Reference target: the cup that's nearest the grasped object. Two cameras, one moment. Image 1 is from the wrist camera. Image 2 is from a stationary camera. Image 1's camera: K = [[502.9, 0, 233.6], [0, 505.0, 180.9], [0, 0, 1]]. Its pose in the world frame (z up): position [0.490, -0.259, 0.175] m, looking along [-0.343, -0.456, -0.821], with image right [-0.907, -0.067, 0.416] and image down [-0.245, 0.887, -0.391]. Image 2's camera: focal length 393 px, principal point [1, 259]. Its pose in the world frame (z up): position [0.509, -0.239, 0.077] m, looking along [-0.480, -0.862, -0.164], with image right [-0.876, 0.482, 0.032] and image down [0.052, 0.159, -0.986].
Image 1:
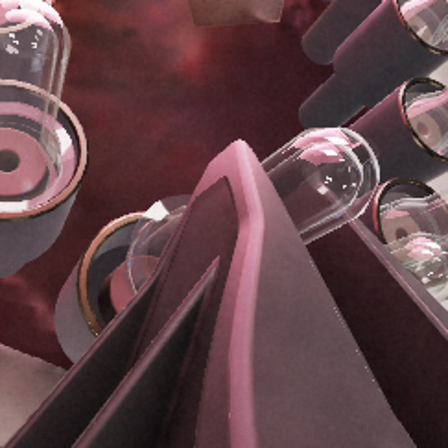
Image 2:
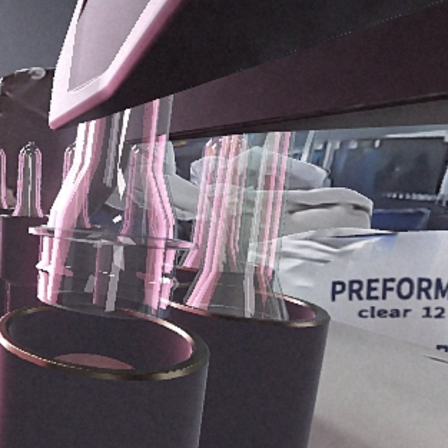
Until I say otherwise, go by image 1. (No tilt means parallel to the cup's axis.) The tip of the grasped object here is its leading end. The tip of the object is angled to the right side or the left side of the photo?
It is angled to the left side.

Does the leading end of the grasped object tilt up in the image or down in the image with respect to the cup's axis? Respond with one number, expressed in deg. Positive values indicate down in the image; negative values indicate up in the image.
1

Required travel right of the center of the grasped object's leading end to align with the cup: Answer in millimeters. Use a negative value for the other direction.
-3

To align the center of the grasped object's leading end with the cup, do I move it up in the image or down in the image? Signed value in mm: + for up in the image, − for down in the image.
-2

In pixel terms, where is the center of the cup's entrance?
[156, 283]

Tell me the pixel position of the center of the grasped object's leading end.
[172, 273]

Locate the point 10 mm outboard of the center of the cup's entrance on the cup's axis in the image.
[169, 273]

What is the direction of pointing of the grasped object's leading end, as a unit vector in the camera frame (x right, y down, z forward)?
[-0.50, 0.40, 0.77]

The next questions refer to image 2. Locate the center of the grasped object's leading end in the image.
[101, 303]

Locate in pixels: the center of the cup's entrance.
[96, 329]

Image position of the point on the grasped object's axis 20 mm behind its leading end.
[113, 201]

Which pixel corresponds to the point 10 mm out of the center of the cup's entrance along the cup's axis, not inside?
[100, 278]

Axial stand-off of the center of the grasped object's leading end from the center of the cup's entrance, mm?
4 mm

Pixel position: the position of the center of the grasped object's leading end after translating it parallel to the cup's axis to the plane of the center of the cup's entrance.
[99, 324]

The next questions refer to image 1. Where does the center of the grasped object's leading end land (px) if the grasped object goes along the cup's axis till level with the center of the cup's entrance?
[167, 277]
